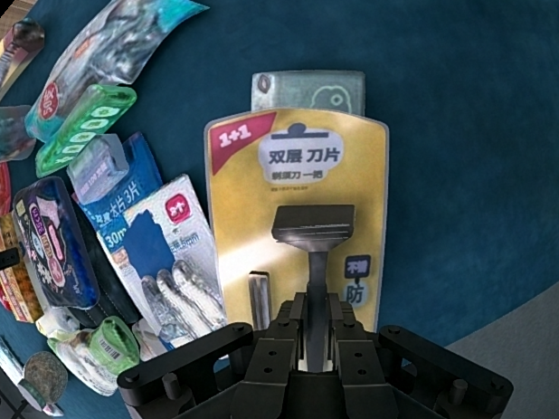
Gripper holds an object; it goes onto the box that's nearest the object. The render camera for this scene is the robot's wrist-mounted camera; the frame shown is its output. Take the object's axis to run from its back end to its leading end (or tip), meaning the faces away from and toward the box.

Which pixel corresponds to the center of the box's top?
(302, 265)
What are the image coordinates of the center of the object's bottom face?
(299, 280)
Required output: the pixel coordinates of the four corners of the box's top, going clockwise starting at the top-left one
(248, 70), (366, 72), (341, 392), (264, 389)
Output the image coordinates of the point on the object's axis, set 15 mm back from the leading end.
(297, 293)
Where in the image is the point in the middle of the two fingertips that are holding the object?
(316, 313)
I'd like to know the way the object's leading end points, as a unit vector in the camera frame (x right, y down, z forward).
[0.00, -0.38, 0.93]
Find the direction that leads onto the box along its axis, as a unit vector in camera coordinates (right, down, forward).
[-0.01, -0.38, 0.92]
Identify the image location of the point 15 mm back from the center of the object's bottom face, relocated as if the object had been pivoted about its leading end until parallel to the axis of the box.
(297, 293)
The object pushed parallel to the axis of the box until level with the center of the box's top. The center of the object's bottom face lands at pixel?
(302, 254)
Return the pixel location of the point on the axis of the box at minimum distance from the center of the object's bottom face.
(299, 293)
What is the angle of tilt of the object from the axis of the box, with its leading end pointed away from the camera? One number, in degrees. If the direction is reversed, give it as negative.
0
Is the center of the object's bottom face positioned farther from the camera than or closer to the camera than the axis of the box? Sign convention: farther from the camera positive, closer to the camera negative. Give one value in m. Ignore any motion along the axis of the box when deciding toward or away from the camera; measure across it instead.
-0.008
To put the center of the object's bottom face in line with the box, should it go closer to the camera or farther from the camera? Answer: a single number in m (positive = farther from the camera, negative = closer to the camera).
0.008
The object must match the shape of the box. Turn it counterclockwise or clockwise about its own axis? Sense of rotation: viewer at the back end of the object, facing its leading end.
clockwise
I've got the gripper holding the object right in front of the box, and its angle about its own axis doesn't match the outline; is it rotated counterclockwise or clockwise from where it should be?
It's rotated 2° counterclockwise from where it should be.
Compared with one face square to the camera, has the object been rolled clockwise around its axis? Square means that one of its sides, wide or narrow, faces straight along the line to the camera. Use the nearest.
no
